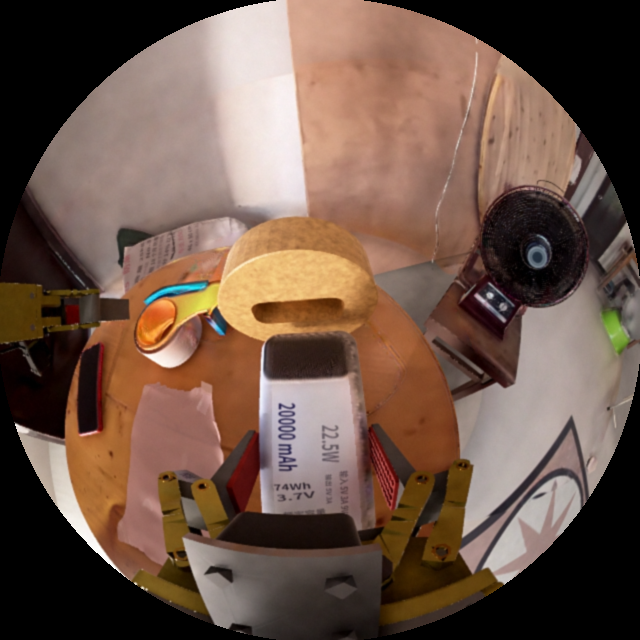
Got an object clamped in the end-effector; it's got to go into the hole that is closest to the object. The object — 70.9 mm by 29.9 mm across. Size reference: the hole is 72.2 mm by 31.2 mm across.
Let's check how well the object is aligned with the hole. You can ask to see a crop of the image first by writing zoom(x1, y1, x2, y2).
zoom(120, 250, 480, 610)
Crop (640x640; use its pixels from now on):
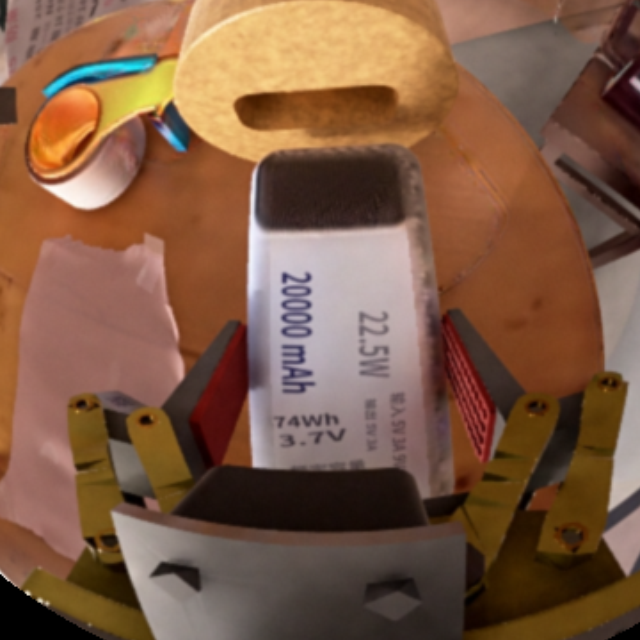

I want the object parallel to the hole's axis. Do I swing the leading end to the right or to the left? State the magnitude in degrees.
left, 1 deg

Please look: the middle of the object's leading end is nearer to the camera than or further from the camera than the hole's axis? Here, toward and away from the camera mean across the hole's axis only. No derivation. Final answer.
further

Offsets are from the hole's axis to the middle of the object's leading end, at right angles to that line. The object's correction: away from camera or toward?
Toward the camera.

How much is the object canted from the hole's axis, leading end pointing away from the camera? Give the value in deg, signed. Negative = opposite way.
1
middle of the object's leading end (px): (336, 155)
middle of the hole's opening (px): (316, 109)
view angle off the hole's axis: 57 deg
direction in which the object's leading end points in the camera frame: [-0.06, -0.85, 0.52]
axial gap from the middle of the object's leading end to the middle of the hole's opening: 17.6 mm
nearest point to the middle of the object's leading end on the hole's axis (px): (317, 145)
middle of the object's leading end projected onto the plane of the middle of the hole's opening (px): (334, 121)
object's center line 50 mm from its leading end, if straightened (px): (342, 268)
